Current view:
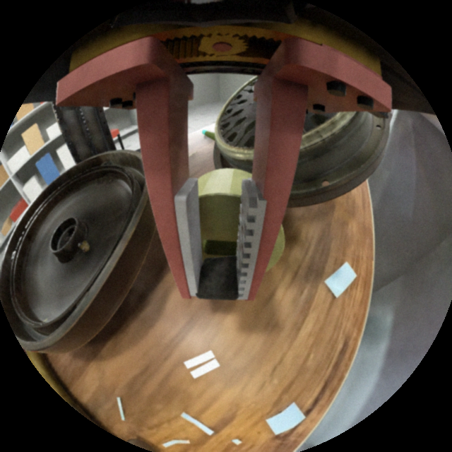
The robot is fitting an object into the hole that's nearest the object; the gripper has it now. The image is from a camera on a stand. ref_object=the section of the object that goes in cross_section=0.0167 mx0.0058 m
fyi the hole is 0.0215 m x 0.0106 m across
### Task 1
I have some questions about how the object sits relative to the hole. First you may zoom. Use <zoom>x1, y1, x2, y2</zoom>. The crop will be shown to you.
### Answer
<zoom>160, 220, 270, 330</zoom>
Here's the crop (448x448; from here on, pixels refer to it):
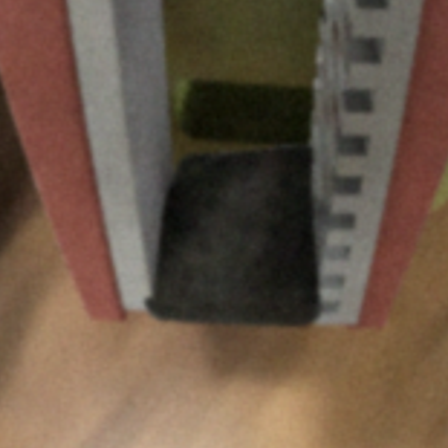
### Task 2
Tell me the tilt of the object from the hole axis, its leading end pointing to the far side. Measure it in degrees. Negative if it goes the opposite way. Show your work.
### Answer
Leading end at (249, 157)
20 mm back along its center line: (226, 305)
If it were straight, that would be at (224, 315)
The difference has a component of 9.3 px to the near side
At about 4.84 px/mm, that's 9.3 / 4.84 = 1.9 mm
Its rear end leans asin(1.9 / 20) = 5° that way, so its leading end points to the far side
Final answer: 5
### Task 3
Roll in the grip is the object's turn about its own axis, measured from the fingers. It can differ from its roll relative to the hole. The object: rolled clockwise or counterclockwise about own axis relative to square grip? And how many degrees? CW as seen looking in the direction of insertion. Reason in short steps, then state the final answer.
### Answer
Across its leading end, its midline runs from (181, 158) to (319, 155)
Square in the fingers, that would run from (180, 150) to (319, 162)
So it's rolled about 9° counterclockwise
Final answer: Counterclockwise, 9°
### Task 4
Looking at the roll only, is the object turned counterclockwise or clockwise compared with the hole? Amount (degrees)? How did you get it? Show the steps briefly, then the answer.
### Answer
Across its leading end, its midline runs from (181, 158) to (319, 155)
Matched to the hole, that would run from (180, 151) to (319, 162)
So it's rolled about 8° counterclockwise
Final answer: Counterclockwise, 8°
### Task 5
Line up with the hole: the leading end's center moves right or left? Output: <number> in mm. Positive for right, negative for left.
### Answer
0.7
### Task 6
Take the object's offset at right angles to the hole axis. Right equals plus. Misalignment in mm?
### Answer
-0.7 mm
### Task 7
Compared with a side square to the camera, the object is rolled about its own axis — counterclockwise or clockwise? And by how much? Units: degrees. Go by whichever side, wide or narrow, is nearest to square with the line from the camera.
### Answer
Counterclockwise, 14°
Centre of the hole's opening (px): (261, 116)
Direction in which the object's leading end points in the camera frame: [0.08, -0.53, 0.84]
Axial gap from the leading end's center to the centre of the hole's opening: 8.2 mm
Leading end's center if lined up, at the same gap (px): (253, 167)
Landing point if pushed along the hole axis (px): (257, 106)
